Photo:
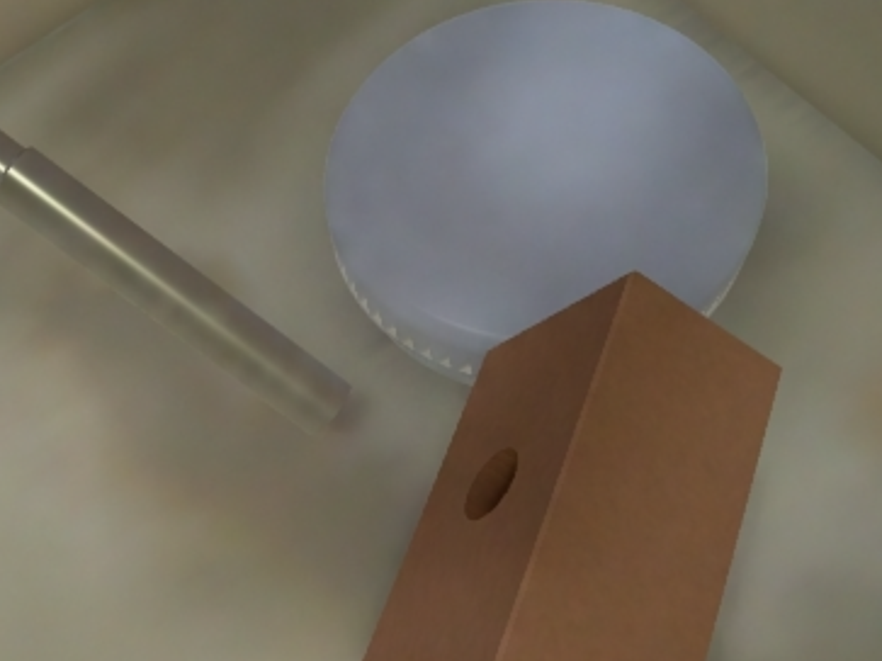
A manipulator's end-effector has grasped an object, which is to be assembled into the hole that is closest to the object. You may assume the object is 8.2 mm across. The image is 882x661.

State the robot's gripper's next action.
Tilt the object's rear end 5° down in the image and 3° closer to the camera, pivoting on its leading end. Move the object 2.7 mm up in the image and 2.0 mm farther from the camera. Then guide it straight in.

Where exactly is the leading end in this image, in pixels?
(331, 410)

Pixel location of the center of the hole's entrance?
(490, 484)

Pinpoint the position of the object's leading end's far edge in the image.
(325, 406)

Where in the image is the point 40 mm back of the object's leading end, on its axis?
(76, 220)

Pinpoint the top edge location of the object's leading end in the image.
(350, 384)

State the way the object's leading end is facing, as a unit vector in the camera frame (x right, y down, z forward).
[0.80, 0.59, 0.10]

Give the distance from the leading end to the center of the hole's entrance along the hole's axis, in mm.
24.4 mm

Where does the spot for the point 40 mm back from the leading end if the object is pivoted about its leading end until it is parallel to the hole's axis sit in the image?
(59, 244)

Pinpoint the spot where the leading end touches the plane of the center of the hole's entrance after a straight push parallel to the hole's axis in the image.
(485, 504)
